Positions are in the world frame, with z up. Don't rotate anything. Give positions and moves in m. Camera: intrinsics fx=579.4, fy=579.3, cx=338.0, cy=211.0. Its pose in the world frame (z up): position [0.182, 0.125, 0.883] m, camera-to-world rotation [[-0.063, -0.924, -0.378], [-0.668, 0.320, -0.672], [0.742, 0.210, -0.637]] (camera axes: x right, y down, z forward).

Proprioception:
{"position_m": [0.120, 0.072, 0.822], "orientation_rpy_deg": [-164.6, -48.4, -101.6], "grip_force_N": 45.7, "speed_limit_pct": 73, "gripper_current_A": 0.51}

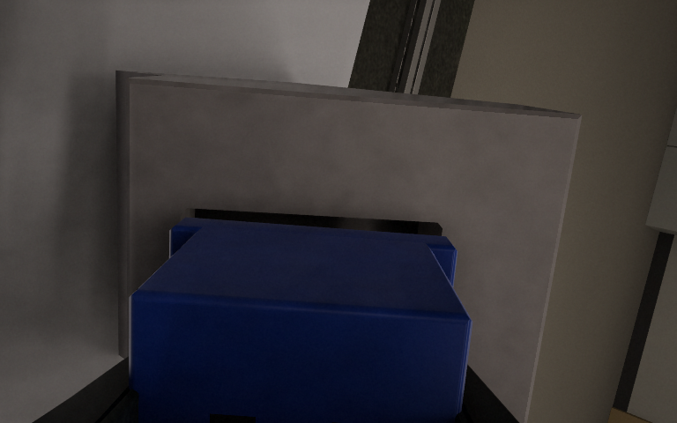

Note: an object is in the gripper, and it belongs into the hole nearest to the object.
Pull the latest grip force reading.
45.7 N
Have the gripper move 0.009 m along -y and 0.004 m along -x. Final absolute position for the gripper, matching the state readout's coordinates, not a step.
[0.116, 0.063, 0.822]
